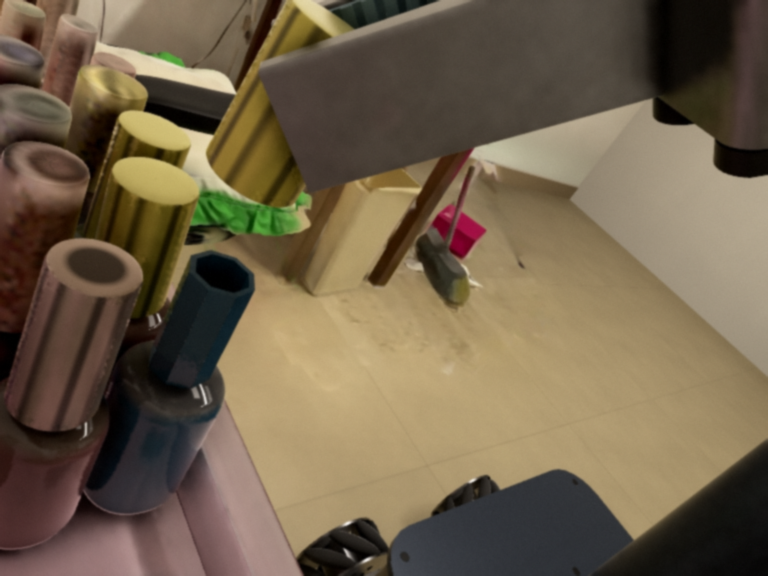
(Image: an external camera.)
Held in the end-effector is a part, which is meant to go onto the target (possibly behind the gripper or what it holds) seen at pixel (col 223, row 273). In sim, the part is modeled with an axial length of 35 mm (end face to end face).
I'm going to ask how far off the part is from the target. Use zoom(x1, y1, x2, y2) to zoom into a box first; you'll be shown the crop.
zoom(30, 0, 430, 400)
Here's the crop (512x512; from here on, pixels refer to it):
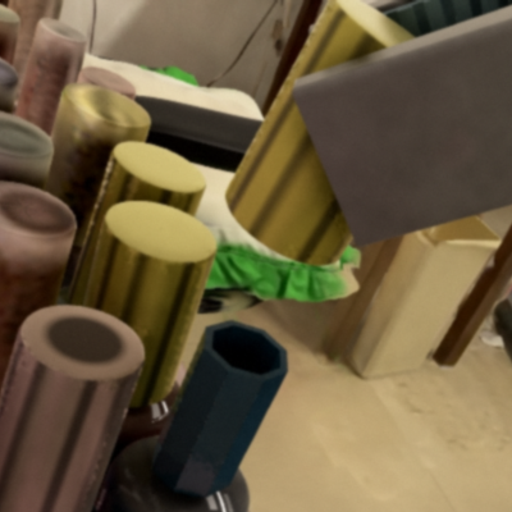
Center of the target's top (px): [247, 349]
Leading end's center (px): [284, 225]
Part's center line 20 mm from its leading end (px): [344, 123]
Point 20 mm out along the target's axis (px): [289, 260]
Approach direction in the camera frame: [-0.48, 0.73, 0.48]
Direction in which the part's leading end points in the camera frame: [-0.56, 0.70, 0.45]
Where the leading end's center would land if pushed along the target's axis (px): [233, 336]
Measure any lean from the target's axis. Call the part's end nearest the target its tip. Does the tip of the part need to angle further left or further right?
Further right
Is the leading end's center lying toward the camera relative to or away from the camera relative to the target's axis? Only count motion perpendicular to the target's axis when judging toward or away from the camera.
Away
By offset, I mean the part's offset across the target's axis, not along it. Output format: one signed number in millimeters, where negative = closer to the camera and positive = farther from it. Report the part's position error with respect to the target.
2.1
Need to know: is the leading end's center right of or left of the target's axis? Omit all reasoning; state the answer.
Left
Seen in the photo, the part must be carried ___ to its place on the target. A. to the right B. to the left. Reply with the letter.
A
